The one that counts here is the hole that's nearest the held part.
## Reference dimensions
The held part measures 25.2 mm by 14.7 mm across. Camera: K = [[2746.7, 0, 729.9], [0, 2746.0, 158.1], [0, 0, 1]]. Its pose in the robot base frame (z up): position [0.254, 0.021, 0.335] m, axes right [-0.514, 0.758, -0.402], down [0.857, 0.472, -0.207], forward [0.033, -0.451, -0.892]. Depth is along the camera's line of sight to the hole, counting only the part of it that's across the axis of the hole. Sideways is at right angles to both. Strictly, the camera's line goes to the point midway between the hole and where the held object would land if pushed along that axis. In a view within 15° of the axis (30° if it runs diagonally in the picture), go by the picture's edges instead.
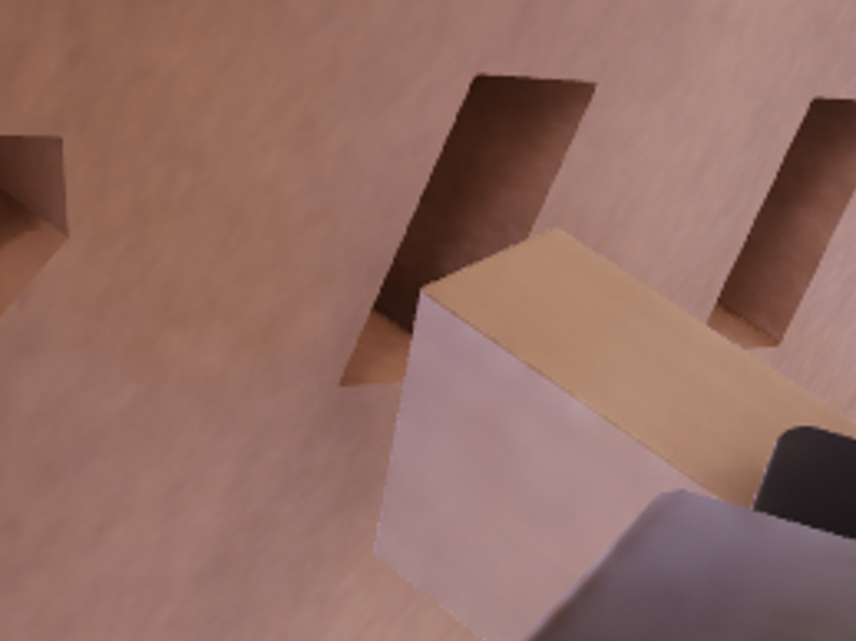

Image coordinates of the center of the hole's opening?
(470,231)
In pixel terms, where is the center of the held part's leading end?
(462,390)
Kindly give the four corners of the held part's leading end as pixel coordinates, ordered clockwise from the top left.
(418,286), (556,223), (502,483), (369,555)
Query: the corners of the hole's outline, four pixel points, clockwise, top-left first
(475,73), (598,82), (465,375), (336,387)
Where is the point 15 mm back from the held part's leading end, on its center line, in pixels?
(607,493)
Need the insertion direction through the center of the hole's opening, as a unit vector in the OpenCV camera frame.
[-0.76, -0.47, 0.45]
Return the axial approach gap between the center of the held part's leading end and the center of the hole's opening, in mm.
12.1 mm
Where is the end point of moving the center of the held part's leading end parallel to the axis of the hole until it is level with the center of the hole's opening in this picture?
(351,310)
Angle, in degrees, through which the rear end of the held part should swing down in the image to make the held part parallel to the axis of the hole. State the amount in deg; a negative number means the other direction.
0
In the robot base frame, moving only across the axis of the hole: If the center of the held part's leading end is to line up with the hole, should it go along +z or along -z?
-z
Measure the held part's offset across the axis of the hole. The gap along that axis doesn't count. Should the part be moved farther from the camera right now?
Yes
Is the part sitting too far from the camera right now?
No
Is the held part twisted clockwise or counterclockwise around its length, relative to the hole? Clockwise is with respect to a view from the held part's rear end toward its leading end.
counterclockwise
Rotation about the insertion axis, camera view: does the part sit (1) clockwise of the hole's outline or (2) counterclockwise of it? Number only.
2
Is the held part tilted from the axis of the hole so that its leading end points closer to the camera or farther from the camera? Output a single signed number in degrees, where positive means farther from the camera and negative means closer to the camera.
1
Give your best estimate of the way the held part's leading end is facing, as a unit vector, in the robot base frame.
[0.00, -1.00, -0.02]
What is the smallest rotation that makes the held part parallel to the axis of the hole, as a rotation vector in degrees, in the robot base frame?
[-1, 0, 0]
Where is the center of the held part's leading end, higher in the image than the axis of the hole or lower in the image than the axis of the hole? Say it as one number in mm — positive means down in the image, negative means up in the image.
10.5
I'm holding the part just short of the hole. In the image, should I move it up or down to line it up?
up
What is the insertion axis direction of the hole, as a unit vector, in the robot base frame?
[0.00, -1.00, 0.00]
